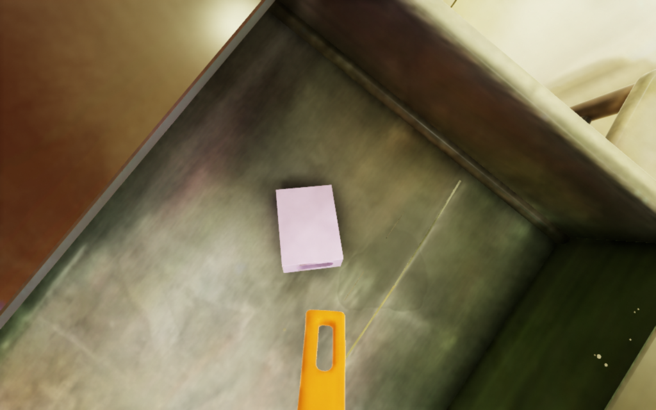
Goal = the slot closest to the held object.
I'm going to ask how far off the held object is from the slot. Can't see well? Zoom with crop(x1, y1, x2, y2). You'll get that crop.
crop(200, 210, 400, 410)
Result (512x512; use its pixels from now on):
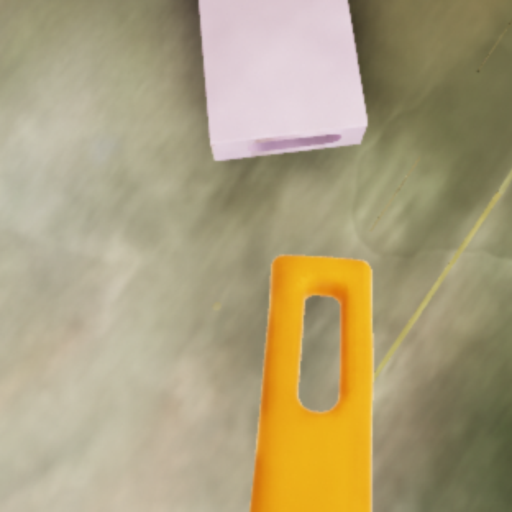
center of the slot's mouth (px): (294,143)
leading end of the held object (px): (321,260)
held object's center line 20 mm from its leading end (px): (318,346)
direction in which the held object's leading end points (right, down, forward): [0.03, -0.56, 0.83]
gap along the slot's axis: 27 mm
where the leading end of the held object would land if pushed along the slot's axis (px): (305,136)
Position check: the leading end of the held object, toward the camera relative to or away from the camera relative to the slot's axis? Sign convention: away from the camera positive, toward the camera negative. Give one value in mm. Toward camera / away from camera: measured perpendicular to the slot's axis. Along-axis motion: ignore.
-4
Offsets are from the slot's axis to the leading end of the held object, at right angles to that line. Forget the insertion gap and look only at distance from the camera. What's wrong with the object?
Too close to the camera.
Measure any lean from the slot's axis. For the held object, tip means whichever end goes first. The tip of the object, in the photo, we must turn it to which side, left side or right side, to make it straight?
left
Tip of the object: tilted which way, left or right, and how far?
8.3° to the right
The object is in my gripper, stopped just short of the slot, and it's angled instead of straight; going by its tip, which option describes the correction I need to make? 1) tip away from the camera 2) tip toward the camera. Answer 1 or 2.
2
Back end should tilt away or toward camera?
away
